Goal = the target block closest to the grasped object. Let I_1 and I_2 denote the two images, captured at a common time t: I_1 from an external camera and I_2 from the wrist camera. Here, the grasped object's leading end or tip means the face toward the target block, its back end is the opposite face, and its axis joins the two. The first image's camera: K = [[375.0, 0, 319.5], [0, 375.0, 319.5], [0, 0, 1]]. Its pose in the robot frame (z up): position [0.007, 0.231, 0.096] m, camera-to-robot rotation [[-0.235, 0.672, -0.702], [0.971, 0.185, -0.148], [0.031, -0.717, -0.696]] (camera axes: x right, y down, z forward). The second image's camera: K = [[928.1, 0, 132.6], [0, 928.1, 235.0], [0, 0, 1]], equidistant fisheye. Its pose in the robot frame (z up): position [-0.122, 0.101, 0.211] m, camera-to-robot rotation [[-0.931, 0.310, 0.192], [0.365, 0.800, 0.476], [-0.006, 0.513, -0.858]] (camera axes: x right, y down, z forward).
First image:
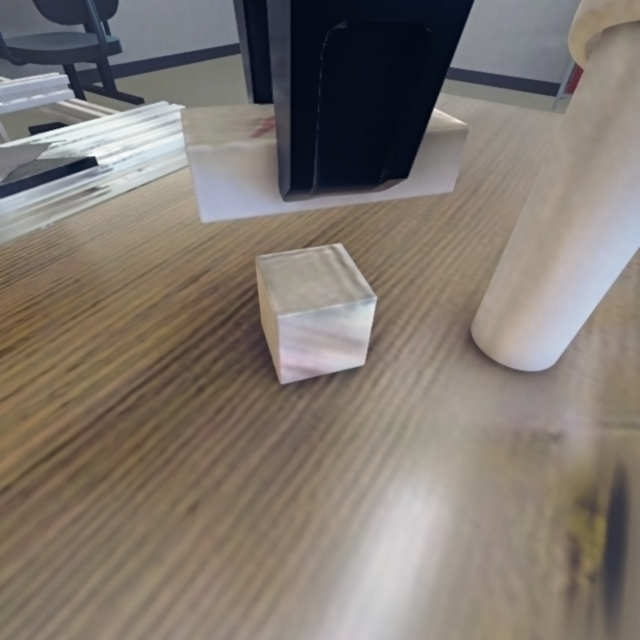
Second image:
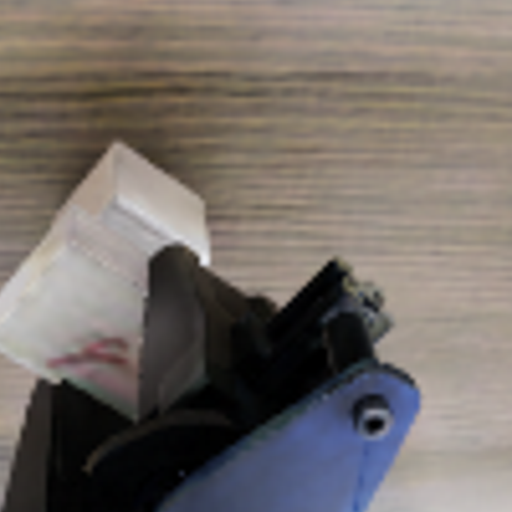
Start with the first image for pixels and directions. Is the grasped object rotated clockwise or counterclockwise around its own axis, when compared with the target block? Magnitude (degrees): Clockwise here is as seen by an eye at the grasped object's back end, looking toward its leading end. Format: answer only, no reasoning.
1° clockwise

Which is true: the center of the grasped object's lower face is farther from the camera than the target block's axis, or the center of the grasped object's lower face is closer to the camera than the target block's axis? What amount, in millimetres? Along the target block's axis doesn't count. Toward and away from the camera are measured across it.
5 mm farther

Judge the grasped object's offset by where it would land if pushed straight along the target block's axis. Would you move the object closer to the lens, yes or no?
Yes

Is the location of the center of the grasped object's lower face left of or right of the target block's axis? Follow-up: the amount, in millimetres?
1 mm right

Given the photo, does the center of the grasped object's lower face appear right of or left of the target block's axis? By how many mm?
1 mm right

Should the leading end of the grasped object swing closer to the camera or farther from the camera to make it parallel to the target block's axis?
Farther

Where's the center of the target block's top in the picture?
[312, 274]

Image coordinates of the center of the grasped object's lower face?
[318, 182]

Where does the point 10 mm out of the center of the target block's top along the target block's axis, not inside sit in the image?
[313, 245]

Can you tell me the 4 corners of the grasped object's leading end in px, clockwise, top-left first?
[192, 172], [400, 152], [453, 193], [201, 224]

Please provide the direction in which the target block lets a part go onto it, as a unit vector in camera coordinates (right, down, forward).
[-0.03, 0.72, 0.70]

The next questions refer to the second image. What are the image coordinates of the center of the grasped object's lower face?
[148, 327]

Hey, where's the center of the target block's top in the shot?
[127, 270]

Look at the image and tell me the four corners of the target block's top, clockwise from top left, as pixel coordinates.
[114, 194], [213, 260], [138, 338], [41, 279]

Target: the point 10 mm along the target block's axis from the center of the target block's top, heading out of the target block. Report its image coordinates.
[126, 294]

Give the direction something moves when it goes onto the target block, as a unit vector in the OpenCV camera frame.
[0.01, -0.51, 0.86]

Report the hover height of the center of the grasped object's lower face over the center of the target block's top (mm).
25

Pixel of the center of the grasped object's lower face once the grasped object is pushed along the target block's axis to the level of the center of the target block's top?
[147, 262]

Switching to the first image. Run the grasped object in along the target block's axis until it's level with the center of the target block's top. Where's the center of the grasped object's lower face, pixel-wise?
[316, 264]
